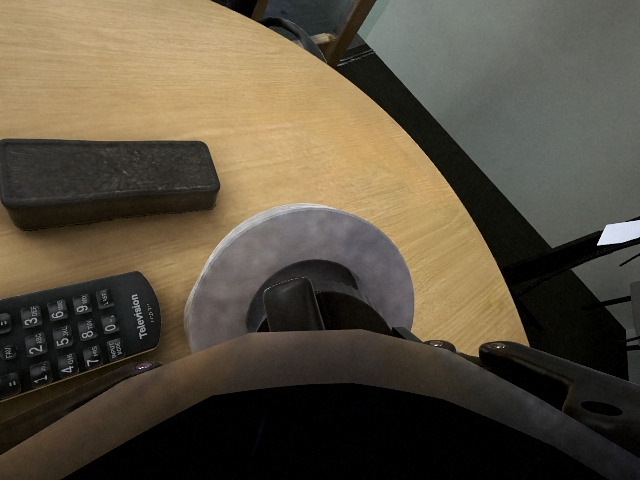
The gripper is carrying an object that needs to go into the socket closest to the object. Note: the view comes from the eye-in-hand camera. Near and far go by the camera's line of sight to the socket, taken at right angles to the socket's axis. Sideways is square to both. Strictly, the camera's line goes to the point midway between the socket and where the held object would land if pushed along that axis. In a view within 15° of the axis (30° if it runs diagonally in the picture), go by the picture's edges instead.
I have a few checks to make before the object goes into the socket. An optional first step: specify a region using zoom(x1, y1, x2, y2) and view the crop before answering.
zoom(210, 230, 460, 480)
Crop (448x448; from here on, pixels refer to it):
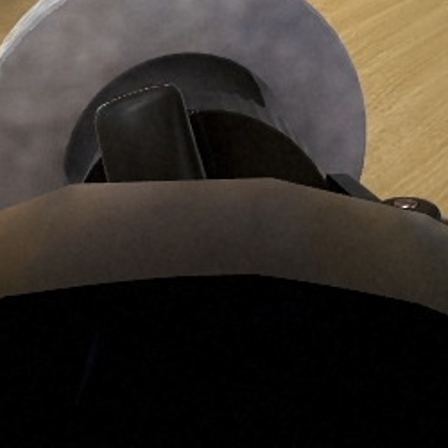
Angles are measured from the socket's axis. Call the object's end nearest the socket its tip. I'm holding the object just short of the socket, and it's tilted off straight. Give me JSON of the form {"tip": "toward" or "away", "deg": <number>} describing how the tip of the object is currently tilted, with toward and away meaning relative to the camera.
{"tip": "away", "deg": 13}
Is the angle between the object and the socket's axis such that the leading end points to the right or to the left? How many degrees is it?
right, 10 deg
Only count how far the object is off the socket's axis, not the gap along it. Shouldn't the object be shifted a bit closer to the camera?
Yes
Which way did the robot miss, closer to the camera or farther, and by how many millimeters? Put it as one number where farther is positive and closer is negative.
+9.5 mm
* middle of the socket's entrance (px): (183, 166)
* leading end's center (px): (203, 208)
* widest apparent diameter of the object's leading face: 240 px
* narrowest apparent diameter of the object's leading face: 233 px
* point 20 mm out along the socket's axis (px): (200, 199)
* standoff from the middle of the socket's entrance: 9.7 mm
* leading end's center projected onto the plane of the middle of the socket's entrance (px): (195, 191)
